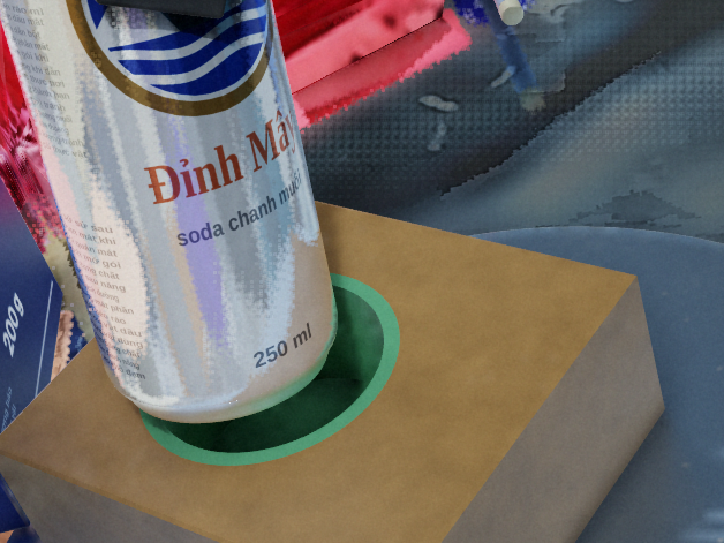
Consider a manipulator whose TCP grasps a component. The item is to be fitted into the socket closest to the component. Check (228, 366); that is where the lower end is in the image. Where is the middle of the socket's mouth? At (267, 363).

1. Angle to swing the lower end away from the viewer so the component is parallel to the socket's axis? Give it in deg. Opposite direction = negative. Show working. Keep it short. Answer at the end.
Lower end at (228, 366)
50 mm back along its center line: (178, 167)
If it were straight, that would be at (152, 195)
The difference has a component of 20.4 px away from the viewer
At about 2.63 px/mm, that's 20.4 / 2.63 = 7.8 mm
Its back end leans asin(7.8 / 50) = 9° that way, so its lower end points toward the viewer
Answer: 9
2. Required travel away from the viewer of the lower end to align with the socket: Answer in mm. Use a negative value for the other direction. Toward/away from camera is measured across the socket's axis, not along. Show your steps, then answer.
Lower end at (228, 366), socket at (267, 363)
Gap along the axis ≈ 7.4 mm
Pushed straight in, it lands at (238, 388)
Its miss has a component of 12.0 px toward the viewer
Scale that way ≈ 2.82 px/mm
Offset = 12.0 / 2.82 = 4.3 mm
Answer: 4.3
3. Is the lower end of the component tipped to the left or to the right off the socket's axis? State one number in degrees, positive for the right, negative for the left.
-8
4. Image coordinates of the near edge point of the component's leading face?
(252, 417)
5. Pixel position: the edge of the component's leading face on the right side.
(327, 337)
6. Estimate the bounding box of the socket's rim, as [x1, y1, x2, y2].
[154, 281, 383, 452]
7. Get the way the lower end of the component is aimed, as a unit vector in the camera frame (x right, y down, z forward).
[0.18, 0.85, 0.50]
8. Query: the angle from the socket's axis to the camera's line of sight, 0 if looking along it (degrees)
50°
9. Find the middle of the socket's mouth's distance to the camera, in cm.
38.7 cm
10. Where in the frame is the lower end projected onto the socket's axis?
(258, 340)
